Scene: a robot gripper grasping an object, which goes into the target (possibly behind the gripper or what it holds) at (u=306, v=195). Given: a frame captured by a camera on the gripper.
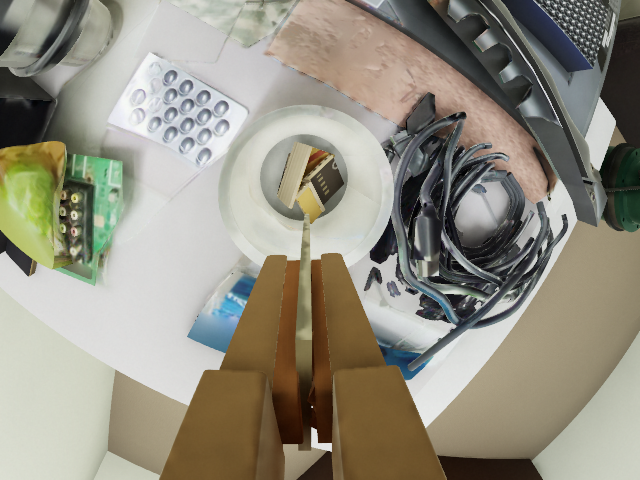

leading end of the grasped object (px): (307,214)
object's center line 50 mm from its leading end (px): (306,248)
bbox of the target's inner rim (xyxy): [220, 107, 390, 275]
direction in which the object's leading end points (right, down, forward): [-0.04, -0.28, 0.96]
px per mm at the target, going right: 2.2
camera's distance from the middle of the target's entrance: 14.0 cm
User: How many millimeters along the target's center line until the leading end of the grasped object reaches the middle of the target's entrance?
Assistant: Unclear from nearly end-on: probably 1 to 16 mm. A look from the side would help.
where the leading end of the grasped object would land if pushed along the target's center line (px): (306,213)
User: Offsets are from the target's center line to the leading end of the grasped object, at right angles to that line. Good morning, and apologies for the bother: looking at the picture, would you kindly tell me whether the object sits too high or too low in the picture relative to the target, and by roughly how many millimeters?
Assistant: Too low, by 9 mm
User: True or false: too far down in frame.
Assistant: True
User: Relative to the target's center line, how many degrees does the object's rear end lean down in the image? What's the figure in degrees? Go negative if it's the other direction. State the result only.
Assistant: -1
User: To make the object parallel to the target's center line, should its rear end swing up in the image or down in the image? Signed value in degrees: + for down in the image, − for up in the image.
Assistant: 1
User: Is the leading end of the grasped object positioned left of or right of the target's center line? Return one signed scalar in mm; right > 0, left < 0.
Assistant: 0
